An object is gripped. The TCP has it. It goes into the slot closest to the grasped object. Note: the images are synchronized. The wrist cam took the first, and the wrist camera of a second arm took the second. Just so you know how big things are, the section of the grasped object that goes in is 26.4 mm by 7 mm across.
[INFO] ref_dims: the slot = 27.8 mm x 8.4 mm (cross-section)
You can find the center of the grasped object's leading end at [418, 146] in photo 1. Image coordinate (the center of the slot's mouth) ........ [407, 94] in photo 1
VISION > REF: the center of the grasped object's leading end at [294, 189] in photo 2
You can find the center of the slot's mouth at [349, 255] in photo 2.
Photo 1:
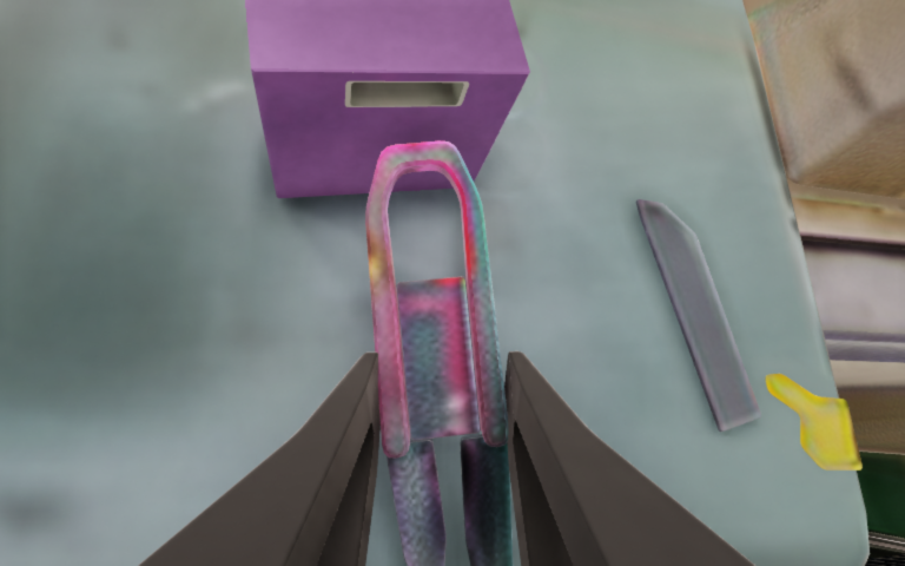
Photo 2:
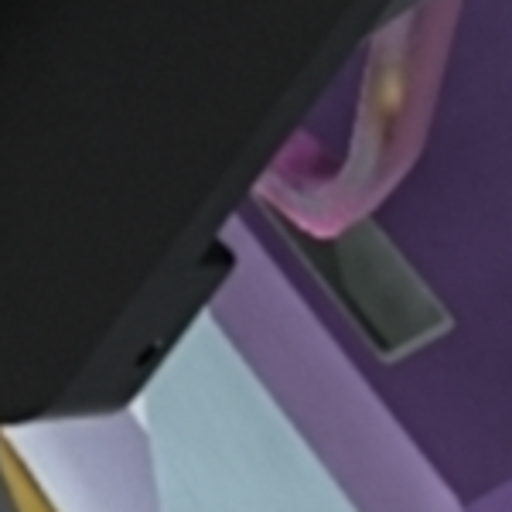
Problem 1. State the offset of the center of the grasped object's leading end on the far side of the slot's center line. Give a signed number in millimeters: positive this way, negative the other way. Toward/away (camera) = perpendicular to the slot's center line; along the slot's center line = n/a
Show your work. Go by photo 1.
Photo 1: leading end at [418, 146], slot at [407, 94]
Photo 2: leading end at [294, 189], slot at [349, 255]
Let g be the gap along the axis, d the offset away from photo 1's camera, and s the offset to the right in photo 1
s ≈ 0.0 mm
In photo 1 it looks 11.2 mm out along the axis: 0.78 g + 0.63 d = 11.2
In photo 2 it looks -4.4 mm across the axis (right is positive): 0.78 d - 0.62 s = -4.4
Solving: g = 18.9 mm, d = -5.6 mm
So: -5.6

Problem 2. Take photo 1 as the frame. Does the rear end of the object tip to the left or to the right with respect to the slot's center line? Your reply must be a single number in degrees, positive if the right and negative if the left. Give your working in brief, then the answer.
Leading end at [418, 146]
50 mm back along its center line: [439, 367]
If it were straight, that would be at [461, 364]
The difference has a component of 23.8 px to the left
At about 4.77 px/mm, that's 23.8 / 4.77 = 5.0 mm
Its rear end leans asin(5.0 / 50) = 6° that way, so its leading end points to the right
So: -6

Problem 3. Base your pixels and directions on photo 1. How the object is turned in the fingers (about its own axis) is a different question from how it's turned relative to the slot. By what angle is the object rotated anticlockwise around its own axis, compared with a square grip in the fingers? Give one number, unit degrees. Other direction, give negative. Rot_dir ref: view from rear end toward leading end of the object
-1

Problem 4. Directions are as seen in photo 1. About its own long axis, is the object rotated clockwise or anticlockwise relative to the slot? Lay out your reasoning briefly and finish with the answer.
Across its leading end, its midline runs from [381, 149] to [454, 143]
Matched to the slot, that would run from [381, 146] to [452, 146]
So it's rolled about 13° anticlockwise
So: anticlockwise

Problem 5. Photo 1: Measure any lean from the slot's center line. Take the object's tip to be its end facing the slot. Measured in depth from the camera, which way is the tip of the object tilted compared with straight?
Toward the camera

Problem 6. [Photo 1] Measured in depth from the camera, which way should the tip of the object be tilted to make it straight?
Away from the camera
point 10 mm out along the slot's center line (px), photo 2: [339, 203]
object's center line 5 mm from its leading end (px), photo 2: [301, 157]
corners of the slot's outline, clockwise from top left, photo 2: [254, 193], [317, 157], [447, 319], [382, 356]
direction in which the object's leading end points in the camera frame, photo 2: [-0.01, 0.60, 0.80]
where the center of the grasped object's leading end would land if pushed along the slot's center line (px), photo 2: [315, 287]
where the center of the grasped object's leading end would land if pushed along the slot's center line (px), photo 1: [404, 79]

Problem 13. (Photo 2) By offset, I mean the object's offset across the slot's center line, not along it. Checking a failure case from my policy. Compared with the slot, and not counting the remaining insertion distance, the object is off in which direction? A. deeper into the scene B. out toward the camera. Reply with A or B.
B
